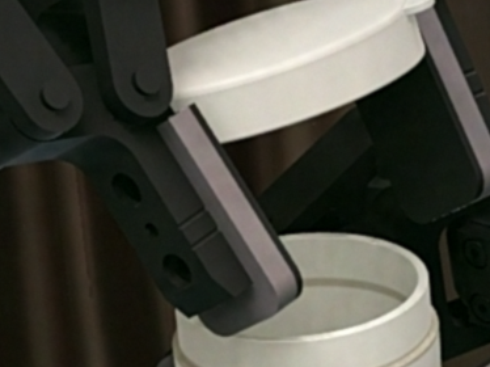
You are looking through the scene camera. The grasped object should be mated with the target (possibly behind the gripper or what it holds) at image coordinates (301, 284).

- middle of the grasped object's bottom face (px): (279, 95)
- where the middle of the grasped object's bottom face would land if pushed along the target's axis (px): (298, 284)

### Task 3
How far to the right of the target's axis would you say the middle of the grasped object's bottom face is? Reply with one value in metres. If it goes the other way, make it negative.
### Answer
-0.0005

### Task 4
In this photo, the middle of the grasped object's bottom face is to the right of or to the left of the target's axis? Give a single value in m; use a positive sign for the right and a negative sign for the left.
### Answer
-0.0005

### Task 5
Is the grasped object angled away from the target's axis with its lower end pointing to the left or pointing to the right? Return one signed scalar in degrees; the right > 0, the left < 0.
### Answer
12

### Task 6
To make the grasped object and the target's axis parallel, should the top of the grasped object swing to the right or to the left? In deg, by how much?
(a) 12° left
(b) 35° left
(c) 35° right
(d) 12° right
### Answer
d

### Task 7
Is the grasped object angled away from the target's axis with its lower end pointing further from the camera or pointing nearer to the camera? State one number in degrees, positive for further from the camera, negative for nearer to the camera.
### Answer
-10

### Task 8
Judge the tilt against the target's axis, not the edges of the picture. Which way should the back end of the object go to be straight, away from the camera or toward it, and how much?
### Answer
Toward the camera, 10 degrees.

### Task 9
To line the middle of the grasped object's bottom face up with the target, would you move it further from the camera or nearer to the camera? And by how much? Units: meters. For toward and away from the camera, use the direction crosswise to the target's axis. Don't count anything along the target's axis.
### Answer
0.0002 m nearer

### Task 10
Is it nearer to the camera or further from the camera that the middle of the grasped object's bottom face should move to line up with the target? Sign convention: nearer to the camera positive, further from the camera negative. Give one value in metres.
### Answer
0.0002
